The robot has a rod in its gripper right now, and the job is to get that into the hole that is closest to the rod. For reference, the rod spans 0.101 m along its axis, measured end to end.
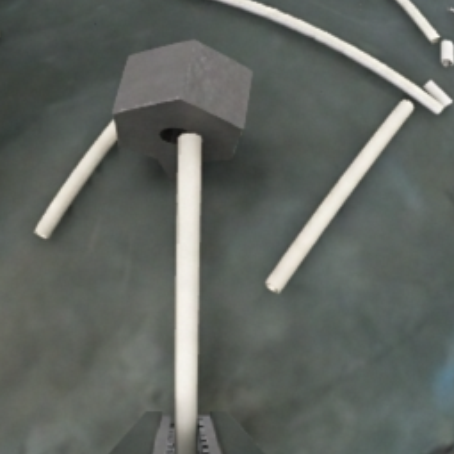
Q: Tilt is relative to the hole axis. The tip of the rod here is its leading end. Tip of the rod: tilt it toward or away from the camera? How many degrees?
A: Away, 7°

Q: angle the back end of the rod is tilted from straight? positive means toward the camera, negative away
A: -7°

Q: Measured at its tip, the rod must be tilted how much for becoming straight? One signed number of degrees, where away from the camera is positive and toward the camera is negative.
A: +7°

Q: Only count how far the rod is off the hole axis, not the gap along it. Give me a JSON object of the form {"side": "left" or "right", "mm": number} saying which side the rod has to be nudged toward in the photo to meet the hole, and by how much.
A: {"side": "left", "mm": 3.4}

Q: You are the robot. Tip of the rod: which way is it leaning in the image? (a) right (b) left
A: b

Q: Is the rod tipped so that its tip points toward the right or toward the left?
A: Its tip points toward the left.

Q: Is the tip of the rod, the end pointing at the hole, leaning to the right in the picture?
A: No

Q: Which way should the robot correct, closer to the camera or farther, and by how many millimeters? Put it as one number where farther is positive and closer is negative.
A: +3.4 mm

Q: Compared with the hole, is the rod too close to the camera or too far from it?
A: Too close

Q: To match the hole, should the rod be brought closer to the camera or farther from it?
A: Farther
